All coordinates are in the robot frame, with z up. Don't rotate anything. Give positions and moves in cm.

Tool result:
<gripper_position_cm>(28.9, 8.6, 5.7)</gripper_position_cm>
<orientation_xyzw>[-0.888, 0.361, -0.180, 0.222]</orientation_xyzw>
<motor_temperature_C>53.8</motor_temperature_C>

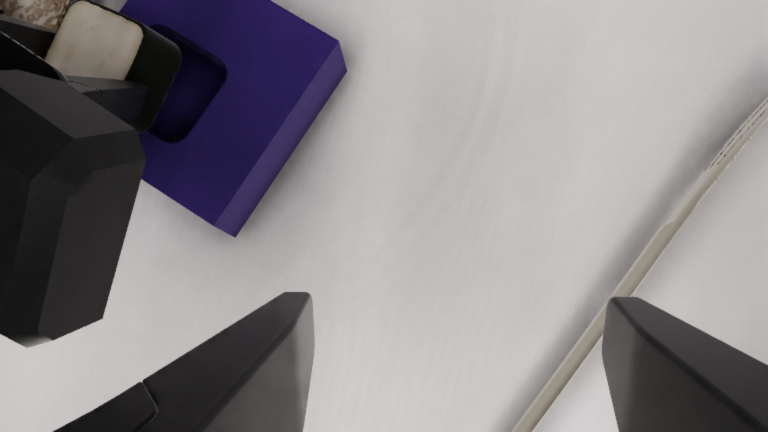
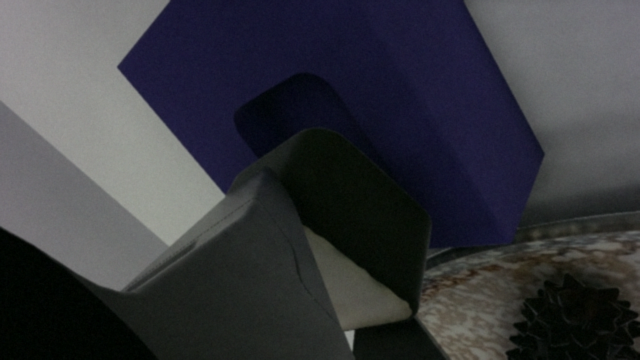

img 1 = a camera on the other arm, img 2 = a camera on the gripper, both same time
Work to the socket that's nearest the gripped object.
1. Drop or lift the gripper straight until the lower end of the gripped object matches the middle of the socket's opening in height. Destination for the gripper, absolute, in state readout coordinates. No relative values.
(28.9, 8.6, 4.8)
